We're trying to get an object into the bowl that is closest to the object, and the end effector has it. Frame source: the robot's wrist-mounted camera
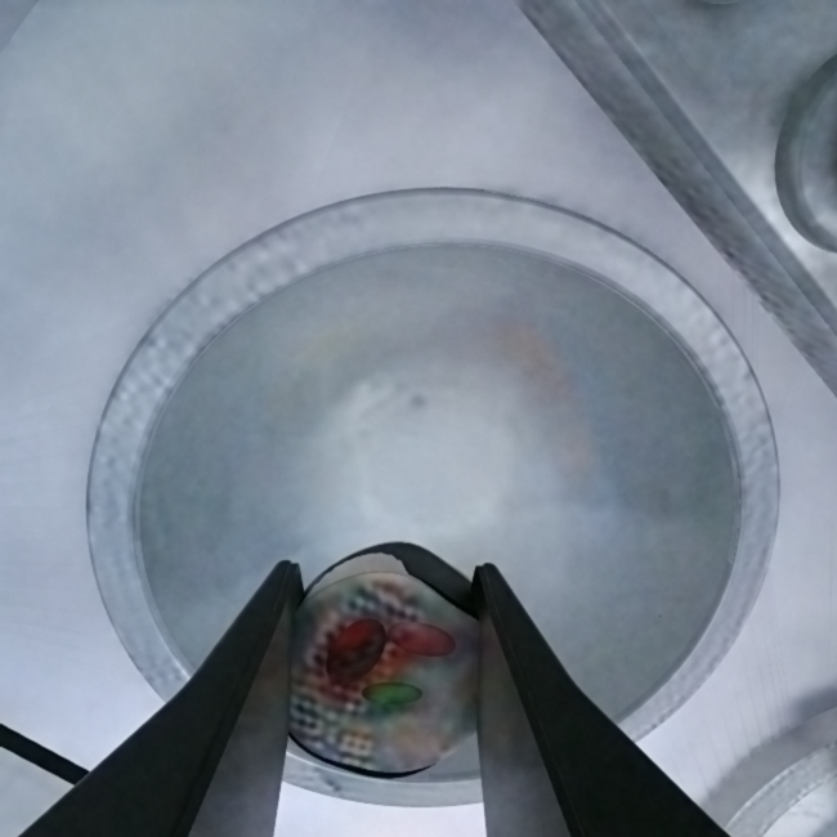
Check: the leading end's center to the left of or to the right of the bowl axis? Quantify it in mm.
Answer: Left, 12.1 mm

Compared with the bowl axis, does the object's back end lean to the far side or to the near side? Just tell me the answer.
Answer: Near side

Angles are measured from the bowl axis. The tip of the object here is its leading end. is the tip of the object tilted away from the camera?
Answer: yes

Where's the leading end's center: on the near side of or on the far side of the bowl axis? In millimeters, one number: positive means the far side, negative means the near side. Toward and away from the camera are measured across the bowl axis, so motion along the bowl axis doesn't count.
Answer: -13.5

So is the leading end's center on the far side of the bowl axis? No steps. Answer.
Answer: No

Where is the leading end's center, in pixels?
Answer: (395, 626)

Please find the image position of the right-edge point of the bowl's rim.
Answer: (740, 530)

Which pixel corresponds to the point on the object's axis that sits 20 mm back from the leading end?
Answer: (396, 689)

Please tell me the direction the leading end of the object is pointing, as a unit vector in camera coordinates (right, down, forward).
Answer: [-0.13, -0.31, 0.94]

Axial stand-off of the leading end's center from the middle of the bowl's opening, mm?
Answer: 47.0 mm

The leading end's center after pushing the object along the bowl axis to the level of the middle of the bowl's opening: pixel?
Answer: (394, 508)
